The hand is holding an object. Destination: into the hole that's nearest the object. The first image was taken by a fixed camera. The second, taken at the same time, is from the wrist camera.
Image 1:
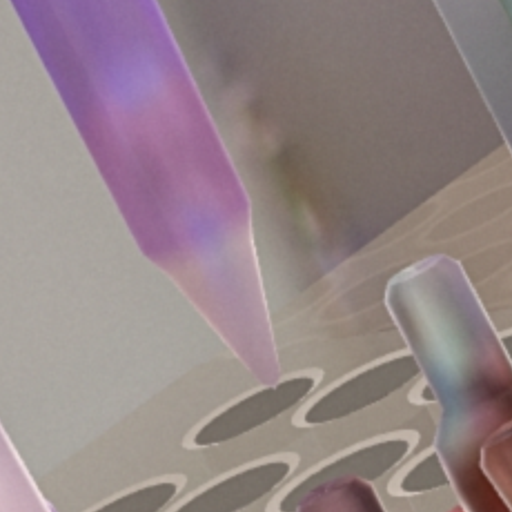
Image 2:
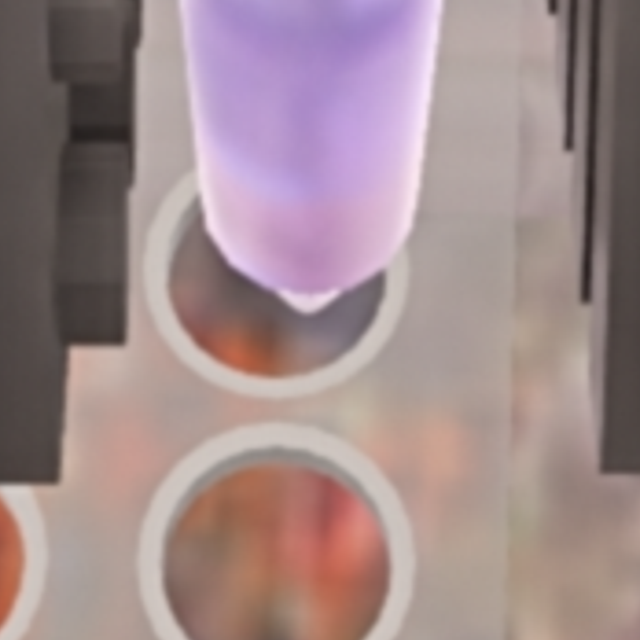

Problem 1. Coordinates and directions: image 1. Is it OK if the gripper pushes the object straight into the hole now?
Not yet. Move the object 2.5 mm left. Then push it straight in.

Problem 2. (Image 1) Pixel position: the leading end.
(275, 388)

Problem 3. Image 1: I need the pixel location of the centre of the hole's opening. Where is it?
(252, 408)

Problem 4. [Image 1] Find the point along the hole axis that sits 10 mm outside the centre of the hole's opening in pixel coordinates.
(199, 307)

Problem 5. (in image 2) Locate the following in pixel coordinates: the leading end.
(307, 299)

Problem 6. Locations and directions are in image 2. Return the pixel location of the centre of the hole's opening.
(276, 267)

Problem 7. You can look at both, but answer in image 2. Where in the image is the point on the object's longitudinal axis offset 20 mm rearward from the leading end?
(309, 159)

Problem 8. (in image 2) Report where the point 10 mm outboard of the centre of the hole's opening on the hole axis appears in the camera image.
(273, 194)

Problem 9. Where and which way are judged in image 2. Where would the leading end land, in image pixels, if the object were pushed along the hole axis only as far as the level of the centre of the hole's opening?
(307, 304)

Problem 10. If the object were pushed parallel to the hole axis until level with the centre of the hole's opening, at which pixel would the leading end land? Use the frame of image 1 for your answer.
(279, 395)

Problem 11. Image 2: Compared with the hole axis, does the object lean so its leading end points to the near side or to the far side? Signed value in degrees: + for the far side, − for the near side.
1
